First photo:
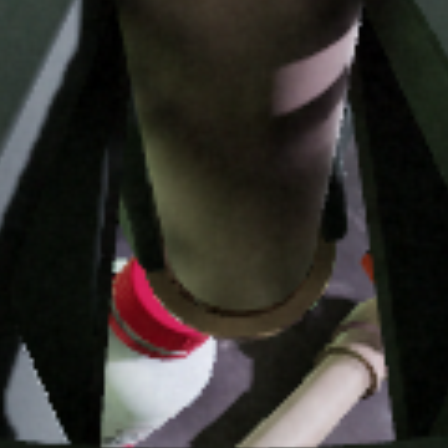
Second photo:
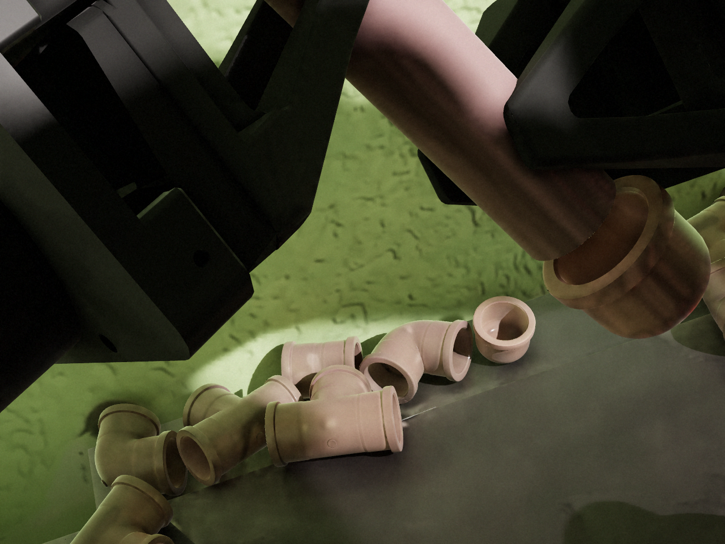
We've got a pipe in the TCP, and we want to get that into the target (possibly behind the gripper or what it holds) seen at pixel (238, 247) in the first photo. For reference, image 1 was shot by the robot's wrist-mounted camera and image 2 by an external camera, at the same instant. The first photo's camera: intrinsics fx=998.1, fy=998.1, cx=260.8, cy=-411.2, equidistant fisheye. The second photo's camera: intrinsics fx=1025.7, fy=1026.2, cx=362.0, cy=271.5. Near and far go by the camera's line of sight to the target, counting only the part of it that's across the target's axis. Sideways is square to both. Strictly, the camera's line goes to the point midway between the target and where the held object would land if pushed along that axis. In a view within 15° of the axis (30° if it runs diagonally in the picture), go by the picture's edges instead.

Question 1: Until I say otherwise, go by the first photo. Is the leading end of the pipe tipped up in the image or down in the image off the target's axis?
down
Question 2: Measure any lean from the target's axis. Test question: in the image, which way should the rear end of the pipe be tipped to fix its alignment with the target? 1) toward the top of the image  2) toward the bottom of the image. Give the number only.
2
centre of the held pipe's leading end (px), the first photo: (240,244)
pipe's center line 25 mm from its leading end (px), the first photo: (240,198)
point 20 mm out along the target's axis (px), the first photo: (236,220)
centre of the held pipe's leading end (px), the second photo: (570,218)
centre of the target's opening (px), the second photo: (599,235)
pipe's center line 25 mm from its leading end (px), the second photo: (502,148)
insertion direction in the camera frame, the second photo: [0.74, 0.55, 0.39]
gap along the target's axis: 9.9 mm
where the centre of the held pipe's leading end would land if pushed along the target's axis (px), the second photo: (598,241)
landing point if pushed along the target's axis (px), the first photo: (241,256)
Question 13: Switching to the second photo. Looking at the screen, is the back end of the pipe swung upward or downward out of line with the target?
upward
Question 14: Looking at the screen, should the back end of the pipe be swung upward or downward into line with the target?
downward
